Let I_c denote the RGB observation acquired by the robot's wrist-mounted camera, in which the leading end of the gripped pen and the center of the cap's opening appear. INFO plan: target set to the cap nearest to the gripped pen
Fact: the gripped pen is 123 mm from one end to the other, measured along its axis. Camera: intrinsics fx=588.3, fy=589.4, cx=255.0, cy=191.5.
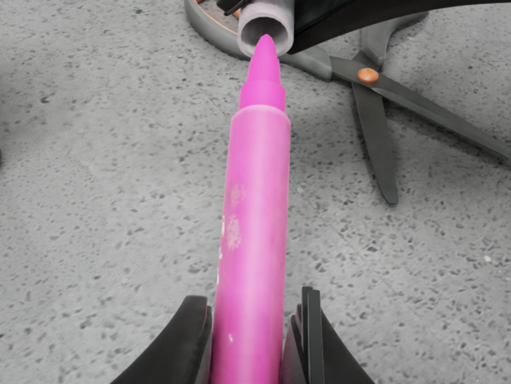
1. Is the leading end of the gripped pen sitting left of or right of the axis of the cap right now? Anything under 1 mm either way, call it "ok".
ok

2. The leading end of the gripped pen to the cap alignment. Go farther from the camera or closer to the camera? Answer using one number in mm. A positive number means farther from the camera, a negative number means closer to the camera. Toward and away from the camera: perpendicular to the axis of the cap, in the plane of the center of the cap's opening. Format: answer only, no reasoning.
0.9

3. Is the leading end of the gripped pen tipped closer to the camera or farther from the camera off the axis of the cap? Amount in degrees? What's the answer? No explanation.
19° closer

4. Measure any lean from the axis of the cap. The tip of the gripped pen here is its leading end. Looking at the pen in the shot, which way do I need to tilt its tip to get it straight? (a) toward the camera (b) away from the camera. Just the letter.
b
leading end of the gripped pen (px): (266, 35)
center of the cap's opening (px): (264, 37)
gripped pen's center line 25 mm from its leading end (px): (261, 119)
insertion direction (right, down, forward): [0.05, -0.76, 0.65]
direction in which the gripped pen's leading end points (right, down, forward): [0.06, -0.93, 0.37]

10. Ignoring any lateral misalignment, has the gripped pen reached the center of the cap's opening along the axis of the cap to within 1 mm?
yes
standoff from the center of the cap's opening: 0.5 mm
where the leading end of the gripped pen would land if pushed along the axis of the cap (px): (266, 34)
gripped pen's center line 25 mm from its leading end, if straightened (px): (262, 98)
